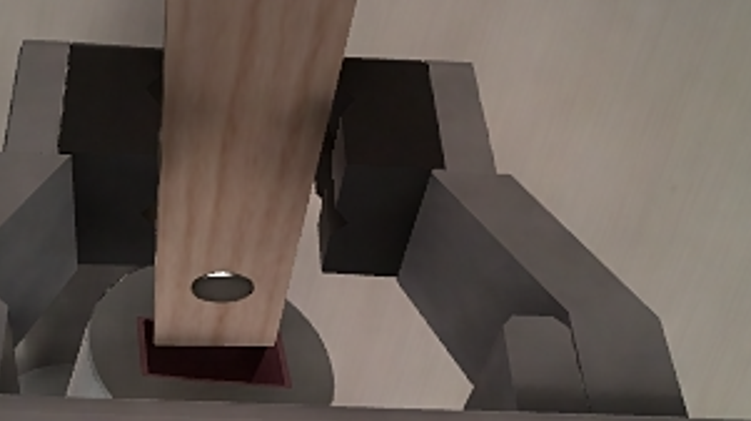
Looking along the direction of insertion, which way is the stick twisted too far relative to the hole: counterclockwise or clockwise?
clockwise
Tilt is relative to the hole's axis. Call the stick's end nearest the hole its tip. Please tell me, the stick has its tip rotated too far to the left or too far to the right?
Too far to the right.
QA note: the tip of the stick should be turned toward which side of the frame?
Left
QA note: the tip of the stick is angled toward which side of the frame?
Right
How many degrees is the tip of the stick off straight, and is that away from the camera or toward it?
19°, away from the camera
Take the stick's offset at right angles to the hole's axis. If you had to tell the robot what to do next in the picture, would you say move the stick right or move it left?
I'd say move it right.
